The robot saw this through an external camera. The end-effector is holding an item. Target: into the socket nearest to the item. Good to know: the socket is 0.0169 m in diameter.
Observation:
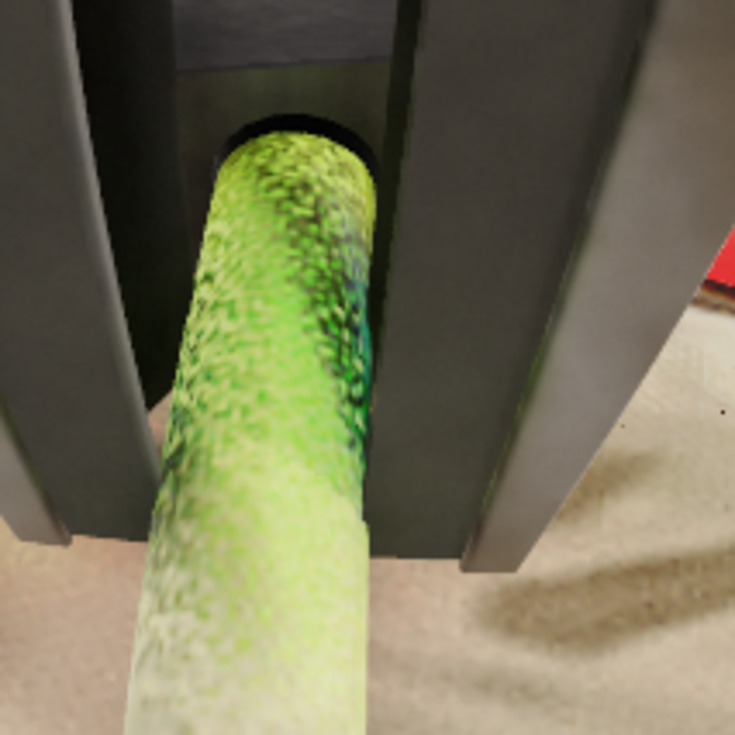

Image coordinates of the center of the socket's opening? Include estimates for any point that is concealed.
(297, 183)
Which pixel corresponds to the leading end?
(295, 189)
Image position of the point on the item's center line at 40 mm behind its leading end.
(252, 619)
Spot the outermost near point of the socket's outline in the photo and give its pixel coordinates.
(305, 113)
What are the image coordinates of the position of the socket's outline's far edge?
(291, 245)
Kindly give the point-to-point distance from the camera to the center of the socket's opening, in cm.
8.1 cm
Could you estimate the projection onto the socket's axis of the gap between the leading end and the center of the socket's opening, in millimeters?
4.0 mm
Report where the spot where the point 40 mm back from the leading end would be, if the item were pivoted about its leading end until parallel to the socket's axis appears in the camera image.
(261, 611)
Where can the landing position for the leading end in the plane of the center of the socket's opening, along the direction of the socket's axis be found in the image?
(298, 162)
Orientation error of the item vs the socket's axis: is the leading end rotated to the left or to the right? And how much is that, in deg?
Right, 1 deg
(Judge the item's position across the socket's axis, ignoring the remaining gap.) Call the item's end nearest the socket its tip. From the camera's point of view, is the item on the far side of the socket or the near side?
The near side
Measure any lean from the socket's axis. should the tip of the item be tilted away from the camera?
yes
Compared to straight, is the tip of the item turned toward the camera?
Yes
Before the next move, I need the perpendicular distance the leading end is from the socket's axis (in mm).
2.7 mm
